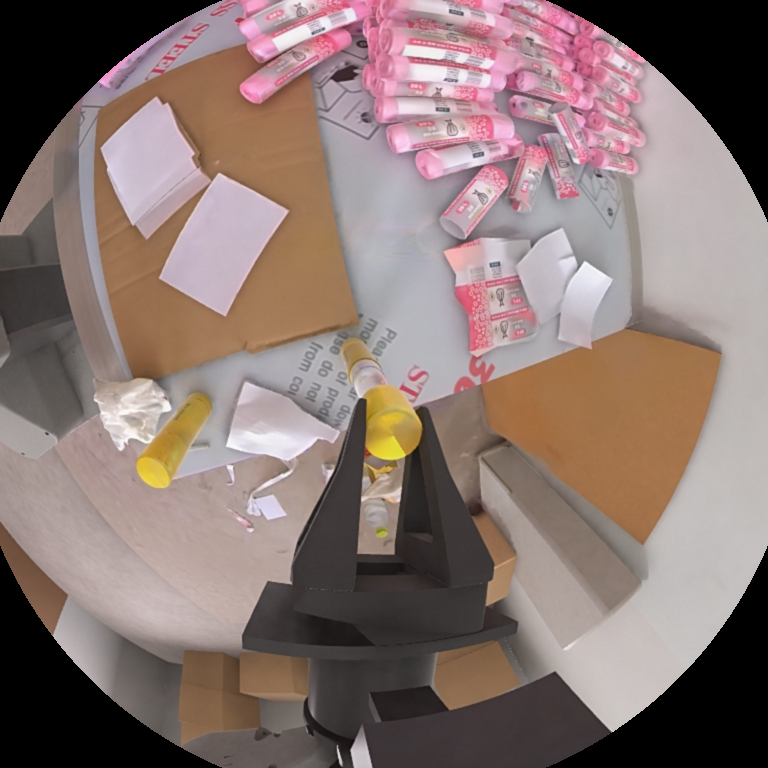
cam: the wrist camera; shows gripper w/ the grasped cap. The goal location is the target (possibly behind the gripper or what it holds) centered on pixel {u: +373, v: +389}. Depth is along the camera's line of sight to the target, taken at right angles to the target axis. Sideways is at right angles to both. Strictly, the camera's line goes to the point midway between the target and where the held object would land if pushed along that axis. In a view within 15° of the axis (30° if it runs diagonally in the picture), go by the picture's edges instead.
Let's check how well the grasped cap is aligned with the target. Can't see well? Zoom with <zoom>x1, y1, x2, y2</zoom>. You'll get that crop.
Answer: <zoom>320, 340, 440, 460</zoom>
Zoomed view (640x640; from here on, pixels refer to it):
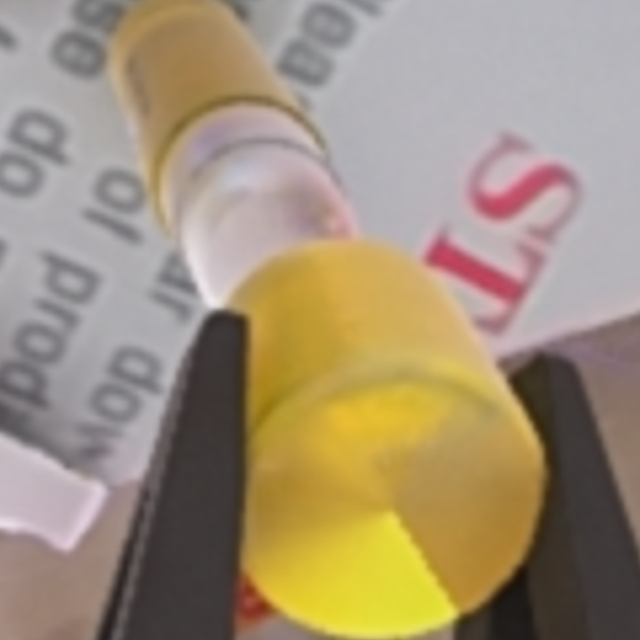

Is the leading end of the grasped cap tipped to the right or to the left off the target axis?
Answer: right

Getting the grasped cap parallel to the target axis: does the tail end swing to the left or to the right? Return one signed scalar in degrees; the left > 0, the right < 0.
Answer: -2.9

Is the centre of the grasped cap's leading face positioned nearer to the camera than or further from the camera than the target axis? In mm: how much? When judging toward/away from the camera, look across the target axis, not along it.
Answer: nearer, 3.7 mm

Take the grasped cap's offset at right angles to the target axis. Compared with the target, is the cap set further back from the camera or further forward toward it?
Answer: Further forward

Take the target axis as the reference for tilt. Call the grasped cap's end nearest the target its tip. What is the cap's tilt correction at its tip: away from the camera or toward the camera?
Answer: The tip needs 4.2° toward the camera.

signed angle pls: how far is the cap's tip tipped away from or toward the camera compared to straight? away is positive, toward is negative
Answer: +4.2°

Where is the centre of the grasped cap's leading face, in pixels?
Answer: x=338, y=365

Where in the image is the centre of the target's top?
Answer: x=283, y=266

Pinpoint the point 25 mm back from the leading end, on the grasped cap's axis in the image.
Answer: x=384, y=487

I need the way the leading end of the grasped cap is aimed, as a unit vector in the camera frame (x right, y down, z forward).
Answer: [-0.15, -0.32, 0.94]

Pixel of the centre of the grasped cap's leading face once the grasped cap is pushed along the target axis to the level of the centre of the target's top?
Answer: x=273, y=238

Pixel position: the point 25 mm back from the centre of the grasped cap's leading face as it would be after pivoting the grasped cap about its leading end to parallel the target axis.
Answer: x=406, y=497

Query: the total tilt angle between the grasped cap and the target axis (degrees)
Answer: 5.1°
